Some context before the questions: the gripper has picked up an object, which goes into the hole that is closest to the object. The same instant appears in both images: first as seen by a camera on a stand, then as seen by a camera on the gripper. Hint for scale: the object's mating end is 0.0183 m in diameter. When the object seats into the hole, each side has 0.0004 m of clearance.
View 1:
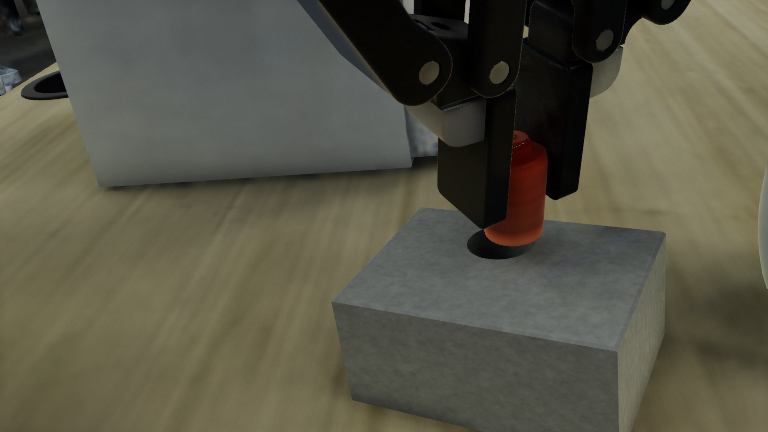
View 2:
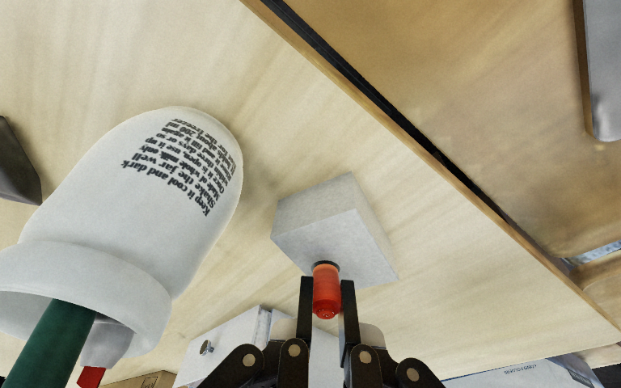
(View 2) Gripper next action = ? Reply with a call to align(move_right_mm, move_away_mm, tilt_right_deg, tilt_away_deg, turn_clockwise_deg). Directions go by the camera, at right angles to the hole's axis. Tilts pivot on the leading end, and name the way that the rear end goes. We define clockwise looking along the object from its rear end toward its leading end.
align(-0.1, 5.9, -1, 4, 0)
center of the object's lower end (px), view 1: (513, 231)
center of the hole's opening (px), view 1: (501, 241)
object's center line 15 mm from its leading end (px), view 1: (511, 182)
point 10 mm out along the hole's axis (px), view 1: (498, 210)
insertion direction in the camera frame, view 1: [0.15, 0.88, 0.45]
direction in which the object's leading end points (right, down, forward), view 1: [0.12, 0.85, 0.50]
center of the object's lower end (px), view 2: (325, 271)
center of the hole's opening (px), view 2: (325, 269)
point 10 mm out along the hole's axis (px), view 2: (325, 282)
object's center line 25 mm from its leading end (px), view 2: (325, 309)
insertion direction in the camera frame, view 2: [0.05, -0.65, 0.76]
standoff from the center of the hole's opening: 6 mm
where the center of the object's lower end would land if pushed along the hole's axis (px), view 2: (325, 263)
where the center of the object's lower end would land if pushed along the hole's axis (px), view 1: (515, 248)

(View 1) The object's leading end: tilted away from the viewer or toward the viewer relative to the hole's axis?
away
